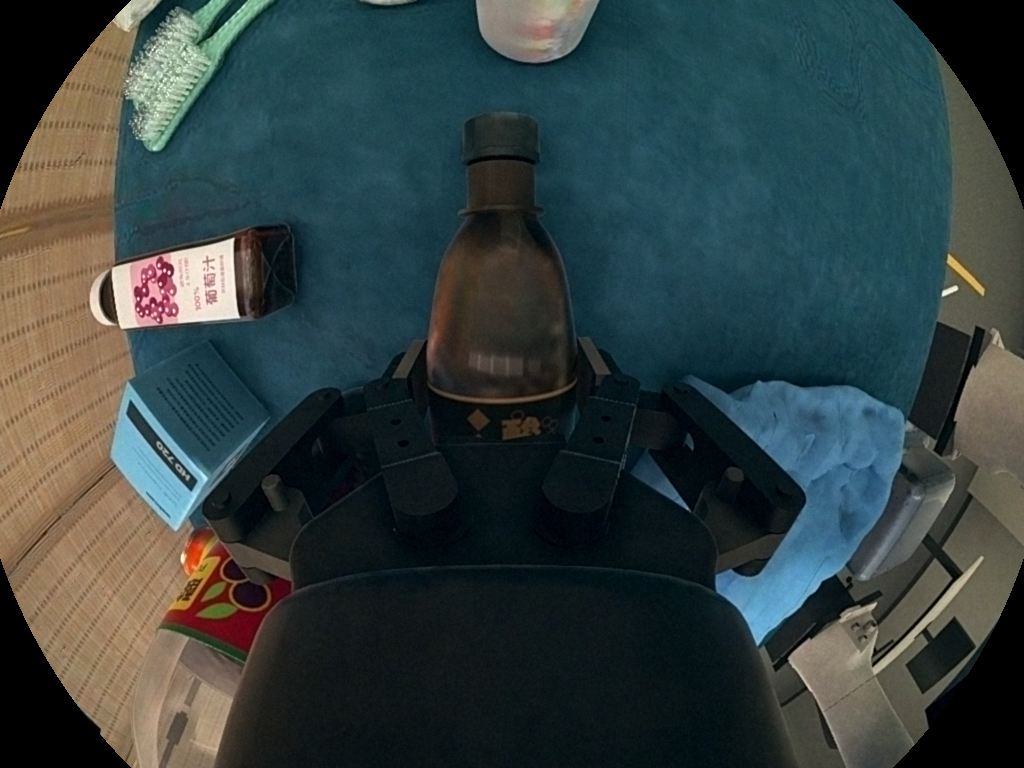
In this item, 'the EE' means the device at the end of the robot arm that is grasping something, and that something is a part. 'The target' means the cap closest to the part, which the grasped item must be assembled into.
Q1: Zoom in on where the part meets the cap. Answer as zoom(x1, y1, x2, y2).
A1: zoom(310, 60, 680, 430)
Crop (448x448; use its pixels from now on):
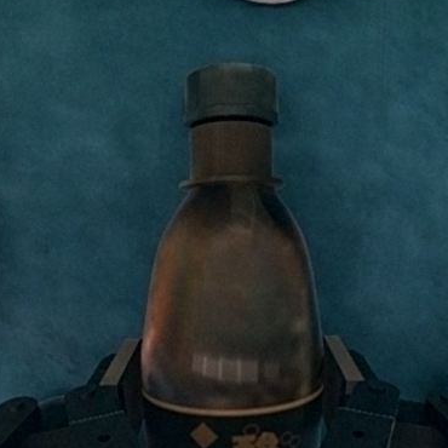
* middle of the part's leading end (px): (231, 131)
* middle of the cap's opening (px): (231, 124)
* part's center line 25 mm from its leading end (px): (231, 209)
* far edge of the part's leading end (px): (231, 140)
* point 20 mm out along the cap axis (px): (232, 181)
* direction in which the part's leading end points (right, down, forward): [-0.01, -0.95, -0.32]
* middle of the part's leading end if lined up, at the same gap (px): (231, 137)
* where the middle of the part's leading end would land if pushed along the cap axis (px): (230, 116)

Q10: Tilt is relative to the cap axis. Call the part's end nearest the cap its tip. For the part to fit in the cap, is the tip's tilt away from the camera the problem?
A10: Yes

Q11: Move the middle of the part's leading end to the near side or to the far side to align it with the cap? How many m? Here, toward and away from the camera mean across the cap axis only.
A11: far side, 0.0129 m

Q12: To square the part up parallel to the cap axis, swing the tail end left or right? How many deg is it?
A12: 0 degrees
